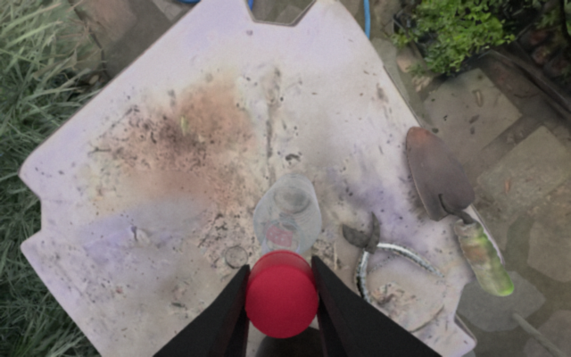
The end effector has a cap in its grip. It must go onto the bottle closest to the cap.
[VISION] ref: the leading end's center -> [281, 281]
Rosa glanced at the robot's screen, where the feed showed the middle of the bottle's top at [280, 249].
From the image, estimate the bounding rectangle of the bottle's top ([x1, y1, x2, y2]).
[261, 231, 299, 267]
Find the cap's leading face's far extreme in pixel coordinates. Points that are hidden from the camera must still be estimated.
[275, 312]
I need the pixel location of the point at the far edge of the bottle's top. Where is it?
[276, 267]
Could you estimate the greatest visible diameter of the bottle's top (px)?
39 px
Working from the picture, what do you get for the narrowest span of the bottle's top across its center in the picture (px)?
36 px
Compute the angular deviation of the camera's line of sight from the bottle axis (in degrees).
27 deg
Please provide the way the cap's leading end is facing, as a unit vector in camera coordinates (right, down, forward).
[-0.02, -0.02, 1.00]
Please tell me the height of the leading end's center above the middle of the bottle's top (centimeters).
3.39 cm
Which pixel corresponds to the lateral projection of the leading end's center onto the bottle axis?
[272, 281]
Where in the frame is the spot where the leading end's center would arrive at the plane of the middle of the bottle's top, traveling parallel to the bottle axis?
[287, 249]
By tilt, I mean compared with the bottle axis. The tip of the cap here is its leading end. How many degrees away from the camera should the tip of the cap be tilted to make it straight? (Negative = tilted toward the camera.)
-7°
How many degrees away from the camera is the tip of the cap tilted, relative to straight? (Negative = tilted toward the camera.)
7°
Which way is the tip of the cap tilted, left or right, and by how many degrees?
Left, 5 degrees
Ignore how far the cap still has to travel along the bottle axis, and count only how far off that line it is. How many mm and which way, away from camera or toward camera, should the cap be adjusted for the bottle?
1.3 mm away from the camera.
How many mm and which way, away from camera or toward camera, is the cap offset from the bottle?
1.3 mm toward the camera.
